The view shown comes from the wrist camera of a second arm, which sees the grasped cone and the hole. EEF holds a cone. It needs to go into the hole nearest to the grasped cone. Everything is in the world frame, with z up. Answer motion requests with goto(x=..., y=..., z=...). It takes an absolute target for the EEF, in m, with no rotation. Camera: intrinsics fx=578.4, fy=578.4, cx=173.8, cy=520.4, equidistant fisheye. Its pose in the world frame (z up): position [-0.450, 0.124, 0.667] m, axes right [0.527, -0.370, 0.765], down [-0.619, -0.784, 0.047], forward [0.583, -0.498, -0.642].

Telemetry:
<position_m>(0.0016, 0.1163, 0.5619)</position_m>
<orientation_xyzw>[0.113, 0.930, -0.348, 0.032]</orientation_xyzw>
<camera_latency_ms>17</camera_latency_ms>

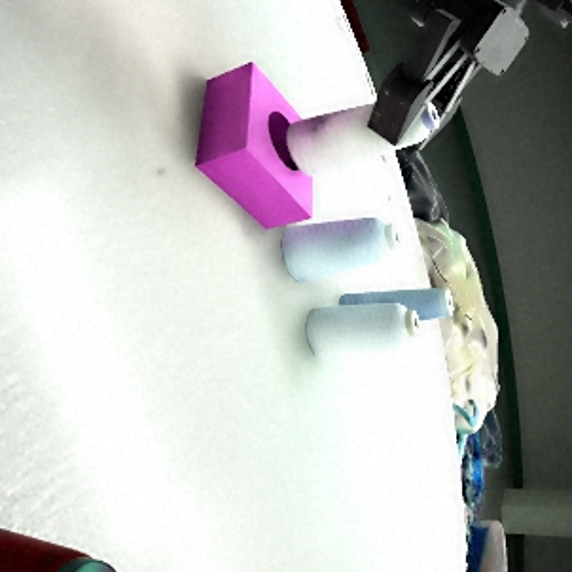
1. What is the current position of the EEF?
(0.0016, 0.1163, 0.5619)
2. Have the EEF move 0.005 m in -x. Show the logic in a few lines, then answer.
Now at (0.0016, 0.1163, 0.5619)
Move by (-0.0050, 0.0000, 0.0000)
x: 0.0016 - 0.0050 = -0.0034
y: 0.1163 + 0.0000 = 0.1163
z: 0.5619 + 0.0000 = 0.5619
So: goto(x=-0.0034, y=0.1163, z=0.5619)
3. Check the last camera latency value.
17 ms
